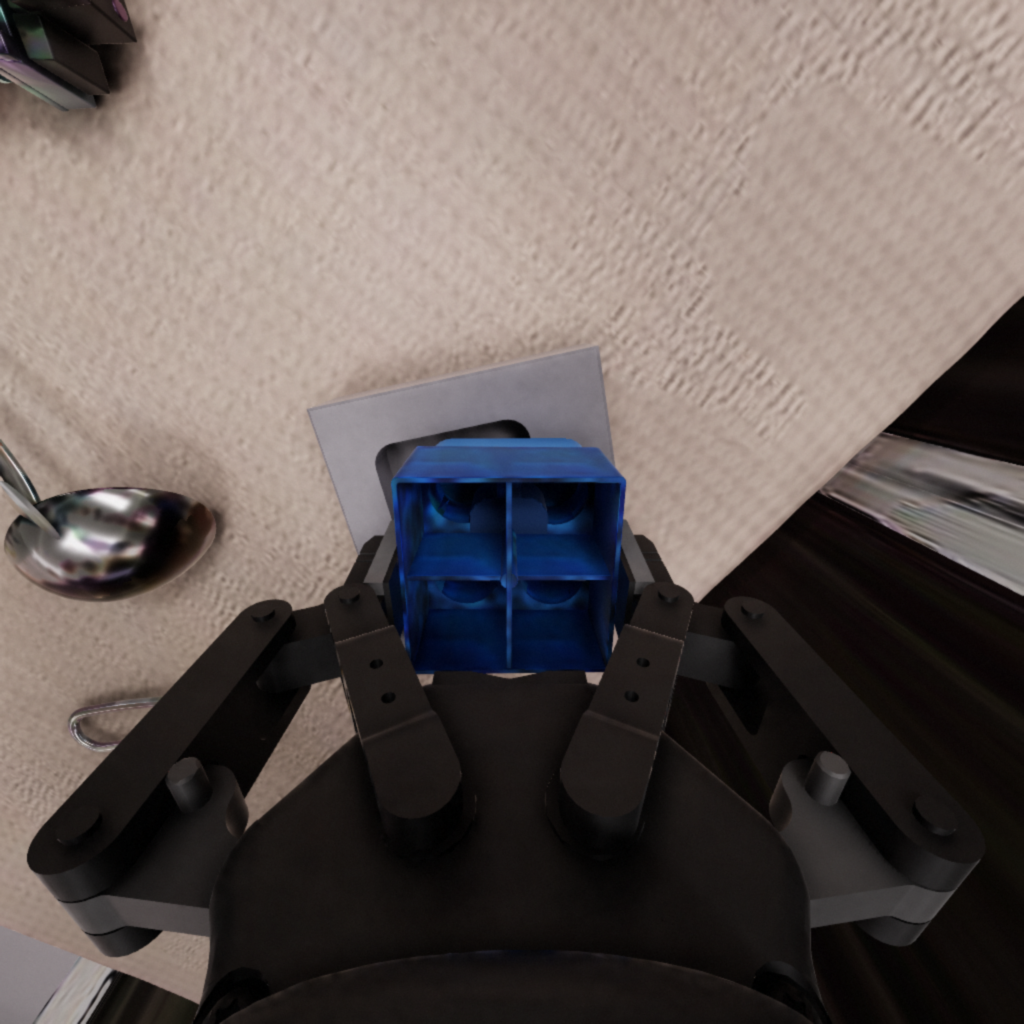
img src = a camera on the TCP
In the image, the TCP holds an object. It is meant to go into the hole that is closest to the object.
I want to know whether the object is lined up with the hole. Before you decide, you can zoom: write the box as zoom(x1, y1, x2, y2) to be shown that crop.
zoom(280, 240, 770, 730)
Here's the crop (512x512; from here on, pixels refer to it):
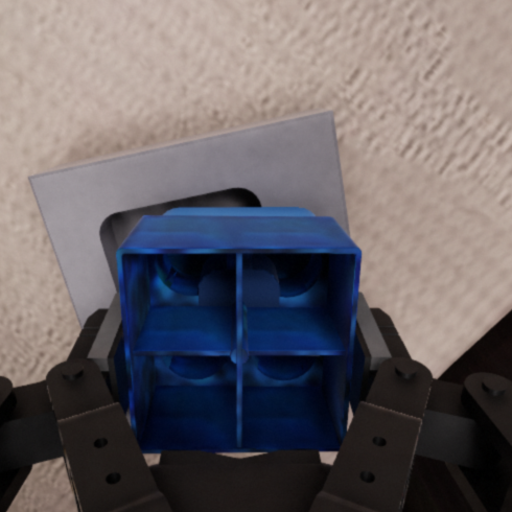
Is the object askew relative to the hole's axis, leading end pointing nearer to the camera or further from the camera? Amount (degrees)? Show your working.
If it were straight, the object would be seen about 21° from end-on
It's seen about 20° from end-on
Its back end leans 21 - 20 = 1° nearer to the camera, so its leading end points further from the camera
Answer: 1° further
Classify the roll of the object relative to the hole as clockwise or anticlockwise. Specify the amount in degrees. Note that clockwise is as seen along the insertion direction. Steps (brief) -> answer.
Across its leading end, its midline runs from (160, 286) to (317, 286)
Matched to the hole, that would run from (162, 301) to (316, 271)
So it's rolled about 12° clockwise
Answer: 12° clockwise
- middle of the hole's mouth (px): (194, 279)
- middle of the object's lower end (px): (238, 286)
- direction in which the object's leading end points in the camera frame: [-0.01, -0.34, 0.94]
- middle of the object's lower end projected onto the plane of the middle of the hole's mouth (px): (238, 285)
